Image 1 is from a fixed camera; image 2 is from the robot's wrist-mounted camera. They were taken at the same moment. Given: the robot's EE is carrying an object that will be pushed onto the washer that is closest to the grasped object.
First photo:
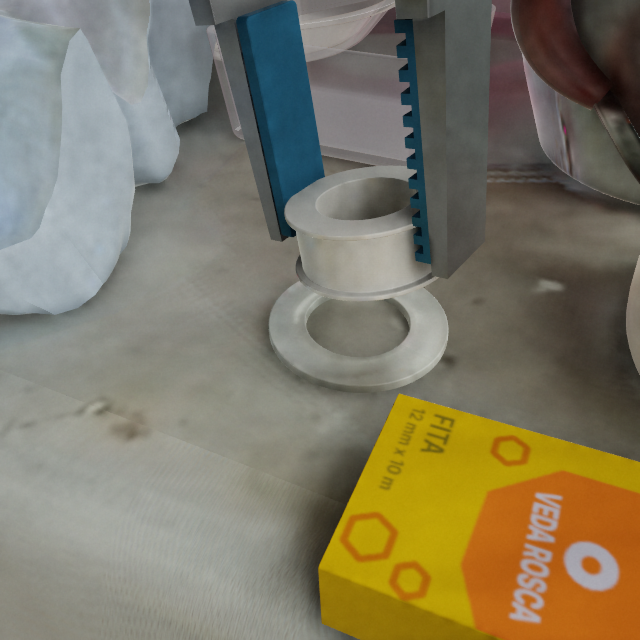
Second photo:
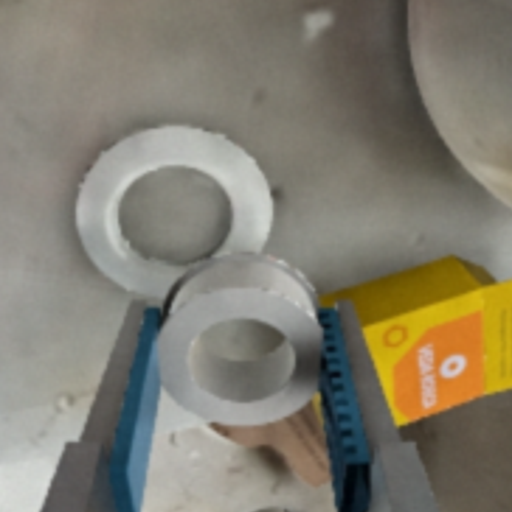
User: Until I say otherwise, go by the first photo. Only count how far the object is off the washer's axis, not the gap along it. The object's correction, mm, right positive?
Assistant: -4 mm
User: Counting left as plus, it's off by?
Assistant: -4 mm
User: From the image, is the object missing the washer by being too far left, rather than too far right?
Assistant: No
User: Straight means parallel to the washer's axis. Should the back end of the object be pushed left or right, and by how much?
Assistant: Right, 7°
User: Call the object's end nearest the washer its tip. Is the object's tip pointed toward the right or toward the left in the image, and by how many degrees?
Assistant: Toward the right, 7°
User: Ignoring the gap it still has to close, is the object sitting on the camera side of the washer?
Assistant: Yes
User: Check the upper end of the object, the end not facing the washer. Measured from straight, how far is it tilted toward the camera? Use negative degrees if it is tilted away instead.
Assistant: -6°
